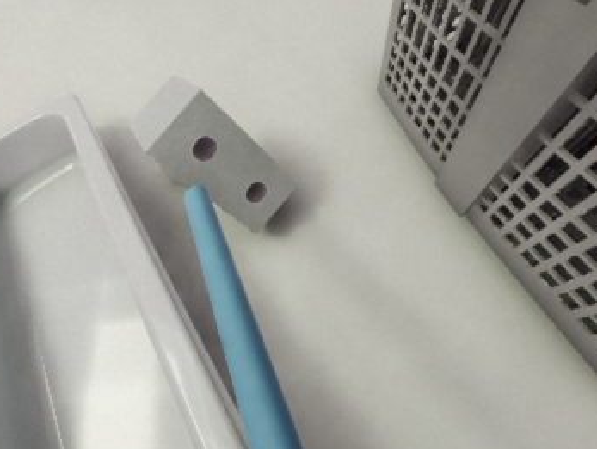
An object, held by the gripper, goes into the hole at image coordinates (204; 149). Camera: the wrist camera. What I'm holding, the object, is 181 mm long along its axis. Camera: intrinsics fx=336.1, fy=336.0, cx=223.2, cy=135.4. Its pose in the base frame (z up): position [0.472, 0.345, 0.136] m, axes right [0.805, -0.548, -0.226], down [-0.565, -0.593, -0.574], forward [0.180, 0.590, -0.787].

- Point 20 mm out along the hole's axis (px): (228, 170)
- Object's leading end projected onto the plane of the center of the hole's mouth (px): (181, 175)
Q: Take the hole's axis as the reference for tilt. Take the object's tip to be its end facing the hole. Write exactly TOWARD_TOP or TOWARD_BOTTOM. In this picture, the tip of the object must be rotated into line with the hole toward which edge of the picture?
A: TOWARD_BOTTOM
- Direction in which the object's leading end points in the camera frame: [-0.25, -0.39, 0.89]
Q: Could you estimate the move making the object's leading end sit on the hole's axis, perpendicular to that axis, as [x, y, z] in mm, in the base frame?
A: [11.9, 1.4, 3.0]
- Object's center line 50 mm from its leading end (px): (244, 345)
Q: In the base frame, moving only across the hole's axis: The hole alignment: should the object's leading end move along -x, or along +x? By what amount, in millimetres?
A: +x, 11.9 mm
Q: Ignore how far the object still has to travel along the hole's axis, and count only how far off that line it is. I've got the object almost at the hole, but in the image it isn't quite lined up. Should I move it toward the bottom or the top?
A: top
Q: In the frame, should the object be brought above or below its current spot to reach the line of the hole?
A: Above
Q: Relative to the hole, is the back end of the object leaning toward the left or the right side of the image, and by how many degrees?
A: Toward the left side, 9 degrees
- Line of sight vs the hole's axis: 28°
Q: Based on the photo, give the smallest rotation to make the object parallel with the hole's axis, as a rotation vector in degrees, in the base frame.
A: [0, 4, 9]
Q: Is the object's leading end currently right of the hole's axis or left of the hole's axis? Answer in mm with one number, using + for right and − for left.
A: -8.8
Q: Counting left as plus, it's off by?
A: 8.8 mm
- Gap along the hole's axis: 15.0 mm
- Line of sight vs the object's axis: 34°
